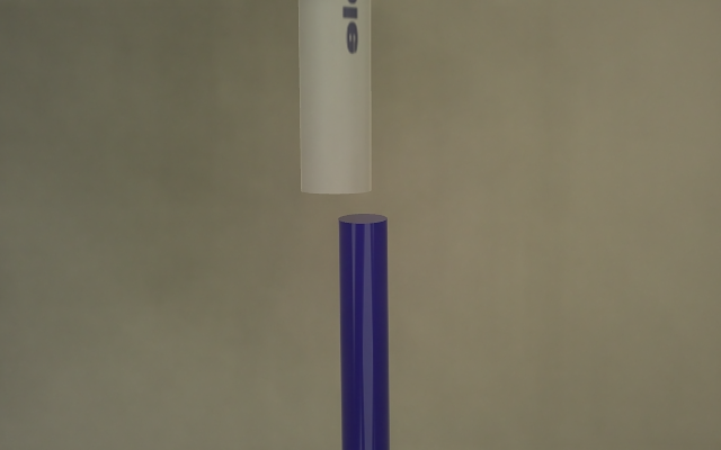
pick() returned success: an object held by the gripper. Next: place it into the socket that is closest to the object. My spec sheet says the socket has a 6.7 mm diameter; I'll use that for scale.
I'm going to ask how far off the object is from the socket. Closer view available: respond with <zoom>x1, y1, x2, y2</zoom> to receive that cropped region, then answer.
<zoom>250, 70, 630, 450</zoom>
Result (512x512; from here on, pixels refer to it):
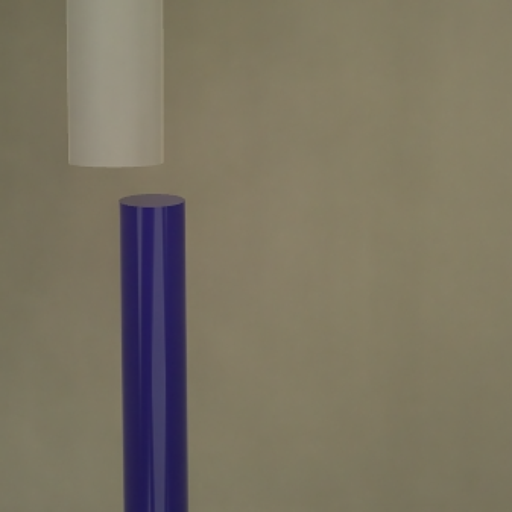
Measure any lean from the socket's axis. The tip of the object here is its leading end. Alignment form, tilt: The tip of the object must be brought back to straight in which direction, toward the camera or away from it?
The tip must be brought back 4° away from the camera.
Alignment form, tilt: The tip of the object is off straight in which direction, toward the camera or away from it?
The tip is off straight by 4° toward the camera.
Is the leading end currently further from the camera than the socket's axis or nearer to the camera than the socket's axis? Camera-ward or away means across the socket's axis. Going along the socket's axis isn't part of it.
further
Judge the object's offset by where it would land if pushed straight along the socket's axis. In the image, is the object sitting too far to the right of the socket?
Yes
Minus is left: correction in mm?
-3 mm
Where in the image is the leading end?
(152, 200)
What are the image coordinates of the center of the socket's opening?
(115, 162)
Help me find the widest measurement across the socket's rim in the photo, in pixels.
78
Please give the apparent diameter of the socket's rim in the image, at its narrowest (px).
7
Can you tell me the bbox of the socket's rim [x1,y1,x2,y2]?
[76, 159, 155, 166]
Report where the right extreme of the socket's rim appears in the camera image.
(155, 162)
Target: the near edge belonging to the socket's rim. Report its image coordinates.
(115, 166)
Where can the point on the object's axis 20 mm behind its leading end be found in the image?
(154, 407)
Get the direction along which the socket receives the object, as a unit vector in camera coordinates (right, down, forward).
[0.00, -0.99, -0.14]
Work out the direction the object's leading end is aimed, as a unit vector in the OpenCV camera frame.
[-0.01, -0.98, -0.21]
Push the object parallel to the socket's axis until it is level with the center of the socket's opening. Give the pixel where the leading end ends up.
(151, 159)
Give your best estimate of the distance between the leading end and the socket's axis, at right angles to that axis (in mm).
4
